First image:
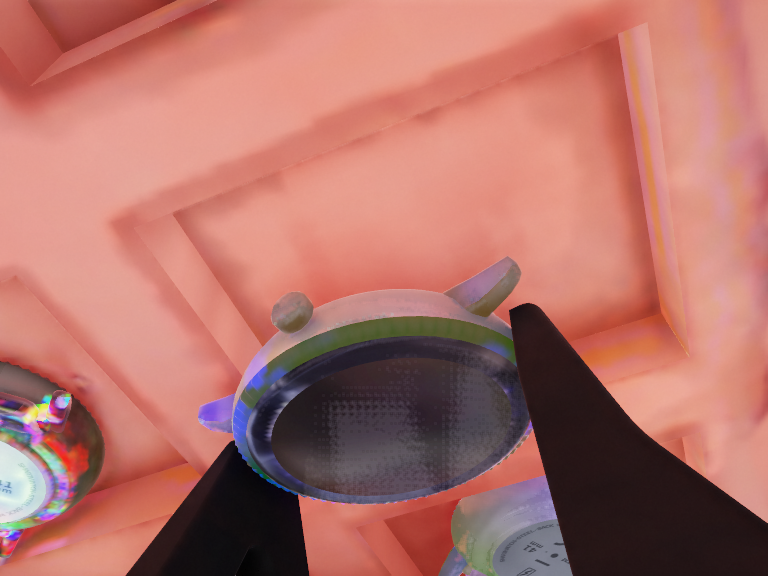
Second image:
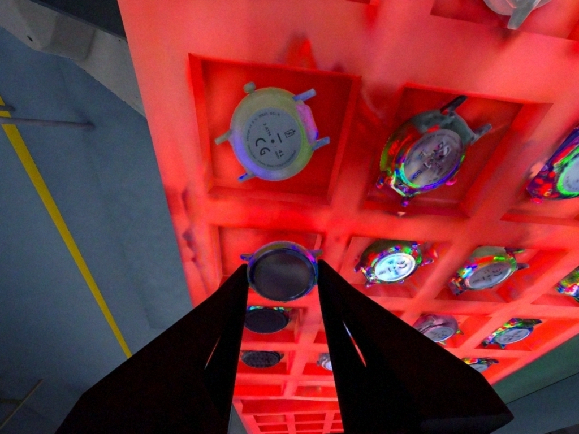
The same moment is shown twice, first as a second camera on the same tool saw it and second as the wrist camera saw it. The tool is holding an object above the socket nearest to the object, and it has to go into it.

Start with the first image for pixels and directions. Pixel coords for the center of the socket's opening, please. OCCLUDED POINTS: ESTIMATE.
(440, 298)
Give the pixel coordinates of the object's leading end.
(383, 371)
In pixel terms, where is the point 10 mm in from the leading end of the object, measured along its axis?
(392, 428)
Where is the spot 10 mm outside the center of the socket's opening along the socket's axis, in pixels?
(450, 343)
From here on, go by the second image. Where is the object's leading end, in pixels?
(282, 265)
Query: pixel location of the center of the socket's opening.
(265, 263)
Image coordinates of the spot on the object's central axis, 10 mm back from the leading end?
(282, 275)
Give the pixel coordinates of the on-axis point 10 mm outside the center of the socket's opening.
(264, 275)
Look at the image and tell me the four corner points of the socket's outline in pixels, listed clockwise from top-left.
(209, 224), (323, 233), (308, 293), (217, 287)
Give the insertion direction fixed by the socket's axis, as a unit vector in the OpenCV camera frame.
[-0.02, -0.51, 0.86]
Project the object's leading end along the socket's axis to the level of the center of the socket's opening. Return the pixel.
(283, 259)
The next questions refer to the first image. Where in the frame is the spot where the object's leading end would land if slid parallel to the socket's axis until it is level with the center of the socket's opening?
(381, 345)
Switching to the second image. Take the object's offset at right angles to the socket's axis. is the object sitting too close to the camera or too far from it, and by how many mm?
too close to the camera, 5.1 mm
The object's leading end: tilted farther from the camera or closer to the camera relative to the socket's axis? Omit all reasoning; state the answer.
Farther
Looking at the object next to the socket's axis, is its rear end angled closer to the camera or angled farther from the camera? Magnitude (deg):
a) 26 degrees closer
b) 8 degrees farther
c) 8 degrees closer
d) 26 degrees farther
c
